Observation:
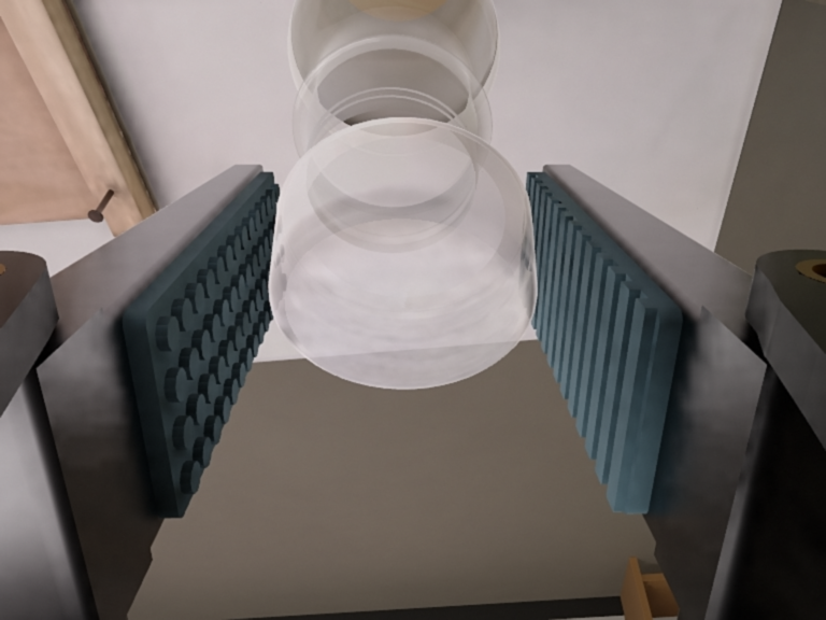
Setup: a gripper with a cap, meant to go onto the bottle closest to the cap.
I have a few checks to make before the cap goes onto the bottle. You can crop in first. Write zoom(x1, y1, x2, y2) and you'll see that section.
zoom(140, 0, 530, 390)
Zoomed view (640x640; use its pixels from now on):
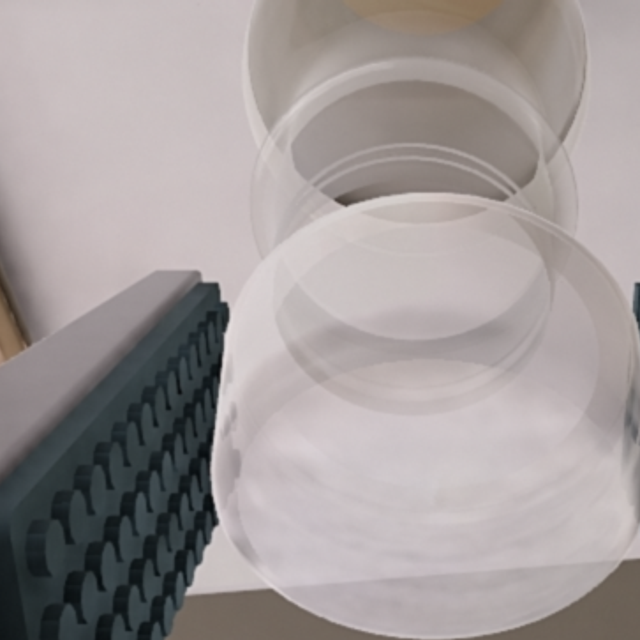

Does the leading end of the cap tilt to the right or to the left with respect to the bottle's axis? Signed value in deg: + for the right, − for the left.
1

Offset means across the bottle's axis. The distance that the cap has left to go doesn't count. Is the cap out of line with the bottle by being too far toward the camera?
Yes

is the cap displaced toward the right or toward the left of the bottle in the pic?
toward the right

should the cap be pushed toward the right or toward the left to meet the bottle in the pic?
toward the left
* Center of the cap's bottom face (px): (433, 371)
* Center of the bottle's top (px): (412, 293)
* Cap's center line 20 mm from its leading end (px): (431, 511)
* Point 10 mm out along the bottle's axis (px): (411, 344)
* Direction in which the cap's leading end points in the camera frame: [0.00, -0.72, 0.69]
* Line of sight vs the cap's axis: 39°
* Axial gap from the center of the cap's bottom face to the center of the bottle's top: 18.7 mm
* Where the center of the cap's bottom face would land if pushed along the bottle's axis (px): (433, 272)
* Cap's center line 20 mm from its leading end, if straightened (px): (433, 507)
